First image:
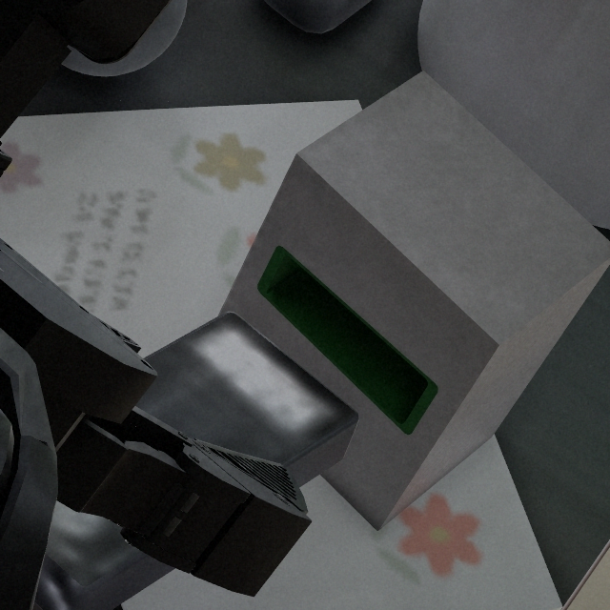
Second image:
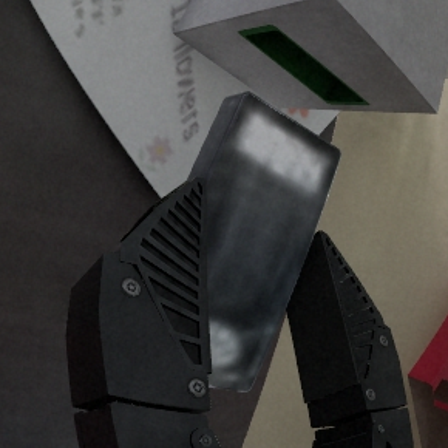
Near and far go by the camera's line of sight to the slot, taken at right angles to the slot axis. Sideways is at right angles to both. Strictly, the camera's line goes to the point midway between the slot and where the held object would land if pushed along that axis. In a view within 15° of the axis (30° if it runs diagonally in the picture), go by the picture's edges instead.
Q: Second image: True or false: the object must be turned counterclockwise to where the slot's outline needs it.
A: False
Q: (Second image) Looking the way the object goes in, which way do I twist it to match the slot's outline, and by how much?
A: Clockwise, 8°
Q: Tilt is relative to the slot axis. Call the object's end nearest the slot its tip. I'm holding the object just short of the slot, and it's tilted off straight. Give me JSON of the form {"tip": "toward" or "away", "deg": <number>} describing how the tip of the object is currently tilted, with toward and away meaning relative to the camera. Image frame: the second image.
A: {"tip": "away", "deg": 5}
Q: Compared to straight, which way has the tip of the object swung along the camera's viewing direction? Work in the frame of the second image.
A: Away from the camera
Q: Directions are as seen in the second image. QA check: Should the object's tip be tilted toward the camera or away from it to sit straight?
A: The tip should be tilted 5° toward the camera.
